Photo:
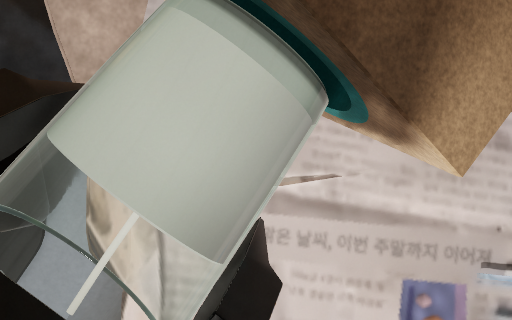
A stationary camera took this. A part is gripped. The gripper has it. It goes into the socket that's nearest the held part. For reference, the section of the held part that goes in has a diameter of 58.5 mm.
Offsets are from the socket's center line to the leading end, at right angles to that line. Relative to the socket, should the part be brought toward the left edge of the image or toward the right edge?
It should be brought toward the right edge.
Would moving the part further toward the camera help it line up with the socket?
No
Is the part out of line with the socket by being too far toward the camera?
Yes
